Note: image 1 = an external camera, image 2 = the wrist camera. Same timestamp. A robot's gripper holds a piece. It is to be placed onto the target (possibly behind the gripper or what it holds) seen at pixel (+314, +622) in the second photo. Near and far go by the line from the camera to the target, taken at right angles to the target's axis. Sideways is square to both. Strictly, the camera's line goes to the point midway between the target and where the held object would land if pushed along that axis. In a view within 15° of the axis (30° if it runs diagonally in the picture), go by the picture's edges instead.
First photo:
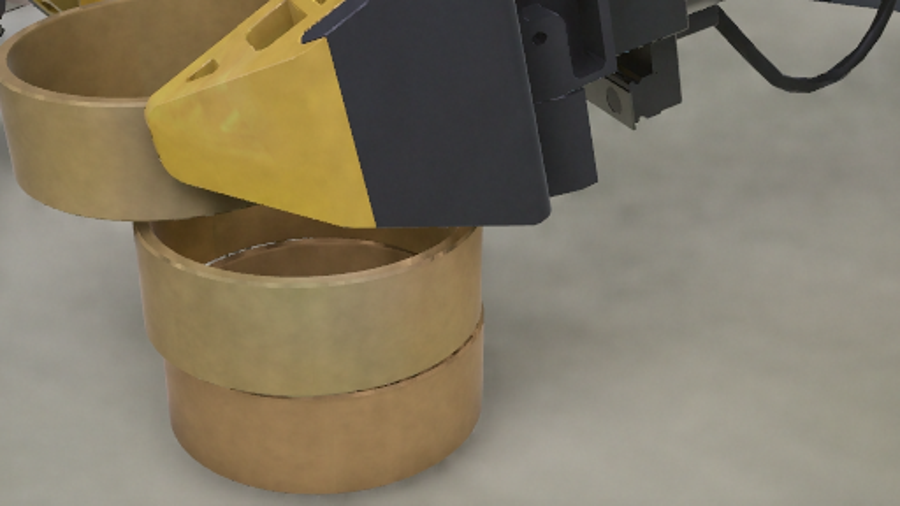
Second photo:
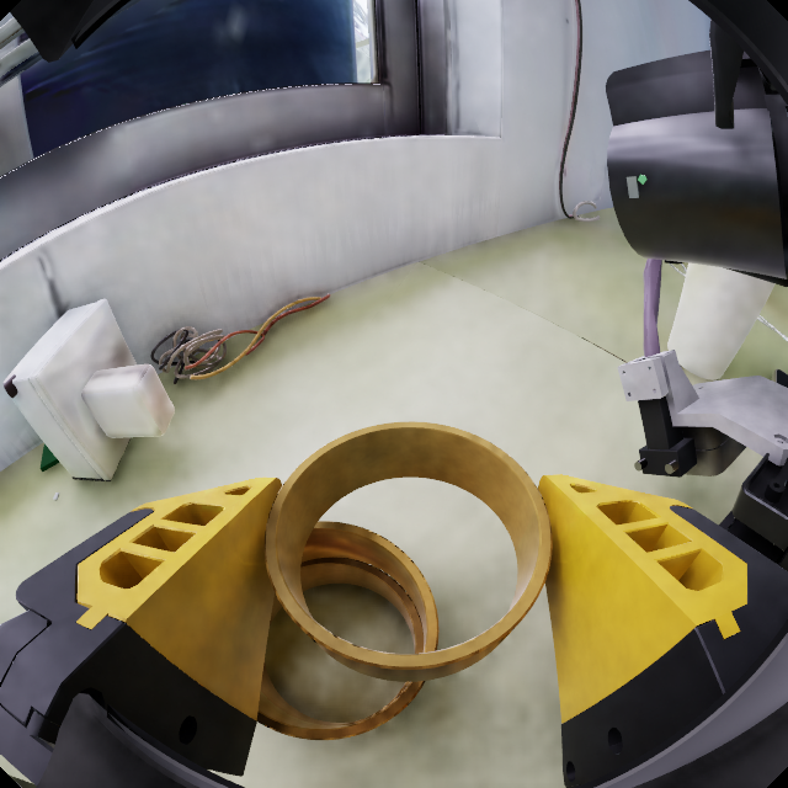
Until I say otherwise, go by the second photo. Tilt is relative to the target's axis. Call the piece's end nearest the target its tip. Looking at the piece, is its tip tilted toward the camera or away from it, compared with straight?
toward

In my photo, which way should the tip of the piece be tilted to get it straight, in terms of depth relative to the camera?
Away from the camera

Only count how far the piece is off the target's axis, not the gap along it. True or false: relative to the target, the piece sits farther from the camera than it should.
True

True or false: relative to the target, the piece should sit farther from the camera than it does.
False

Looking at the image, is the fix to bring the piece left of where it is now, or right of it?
The fix is to bring it left.

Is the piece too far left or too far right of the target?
right

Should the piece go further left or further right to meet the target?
left
